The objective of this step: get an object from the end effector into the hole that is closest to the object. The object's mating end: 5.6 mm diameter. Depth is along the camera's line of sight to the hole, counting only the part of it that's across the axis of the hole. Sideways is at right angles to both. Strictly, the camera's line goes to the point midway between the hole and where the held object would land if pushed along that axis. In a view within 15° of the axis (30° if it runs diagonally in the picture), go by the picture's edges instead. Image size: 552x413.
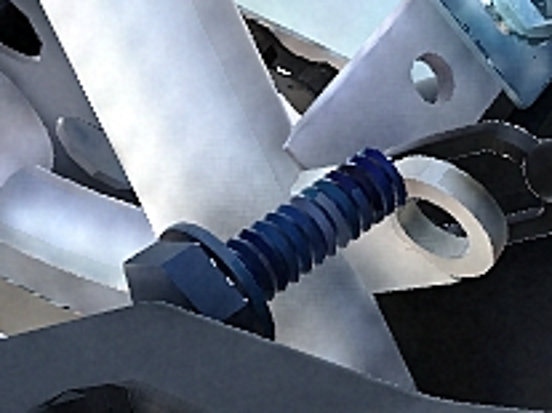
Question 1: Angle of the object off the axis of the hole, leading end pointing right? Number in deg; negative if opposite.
14

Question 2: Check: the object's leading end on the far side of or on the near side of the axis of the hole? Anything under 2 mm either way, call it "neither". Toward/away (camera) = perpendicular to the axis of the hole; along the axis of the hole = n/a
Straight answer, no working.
near side

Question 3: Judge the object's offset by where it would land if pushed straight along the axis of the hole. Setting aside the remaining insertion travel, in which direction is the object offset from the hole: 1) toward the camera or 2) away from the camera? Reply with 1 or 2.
1
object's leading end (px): (381, 178)
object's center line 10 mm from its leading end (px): (291, 241)
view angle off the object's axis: 59°
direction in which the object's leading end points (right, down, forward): [0.63, -0.53, 0.57]
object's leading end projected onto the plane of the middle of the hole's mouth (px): (398, 157)
